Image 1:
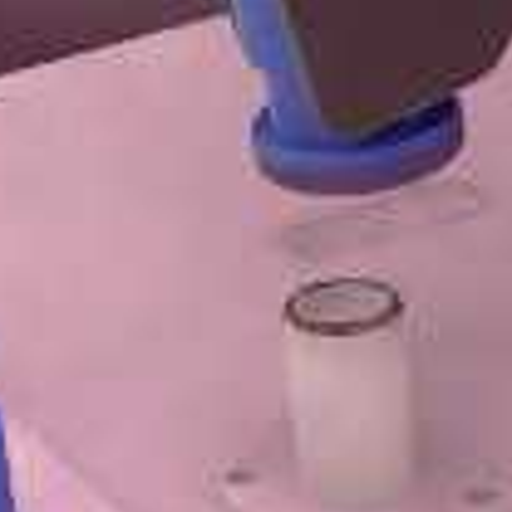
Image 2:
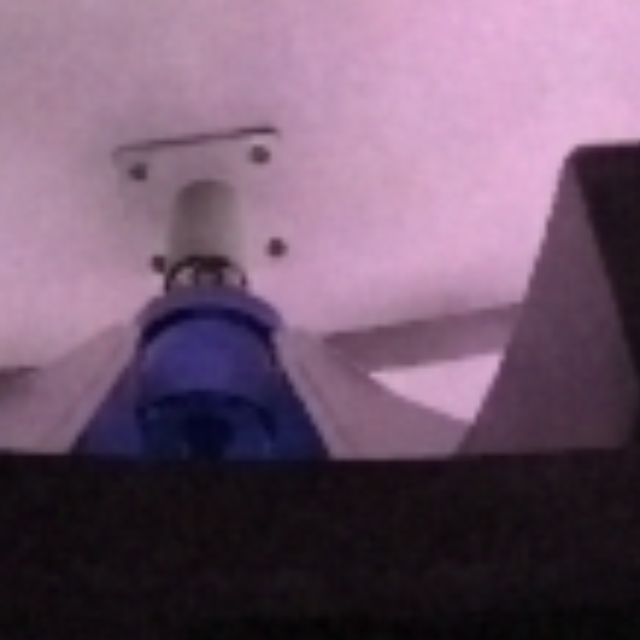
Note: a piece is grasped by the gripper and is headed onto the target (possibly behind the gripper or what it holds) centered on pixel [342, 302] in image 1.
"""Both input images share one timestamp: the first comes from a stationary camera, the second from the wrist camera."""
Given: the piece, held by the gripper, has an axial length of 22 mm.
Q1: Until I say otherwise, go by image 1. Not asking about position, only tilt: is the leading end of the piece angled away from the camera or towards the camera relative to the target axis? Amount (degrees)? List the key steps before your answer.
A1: Leading end at (361, 154)
10 mm back along its center line: (338, 23)
If it were straight, that would be at (349, 21)
The difference has a component of 0.8 px towards the camera
At about 5.01 px/mm, that's 0.8 / 5.01 = 0.2 mm
Its tail end leans asin(0.2 / 10) = 1° that way, so its leading end points away from the camera
Answer: 1° away
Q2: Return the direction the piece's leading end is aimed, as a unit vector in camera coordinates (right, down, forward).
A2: [0.22, 0.91, 0.34]
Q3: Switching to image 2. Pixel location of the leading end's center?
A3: (208, 337)
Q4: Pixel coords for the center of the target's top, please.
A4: (206, 290)
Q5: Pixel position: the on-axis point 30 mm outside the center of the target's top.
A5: (202, 486)
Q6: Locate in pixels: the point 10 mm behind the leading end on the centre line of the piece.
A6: (205, 409)
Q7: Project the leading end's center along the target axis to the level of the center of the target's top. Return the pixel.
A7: (209, 272)
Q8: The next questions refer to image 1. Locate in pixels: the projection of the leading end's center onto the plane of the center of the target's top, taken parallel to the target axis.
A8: (373, 297)
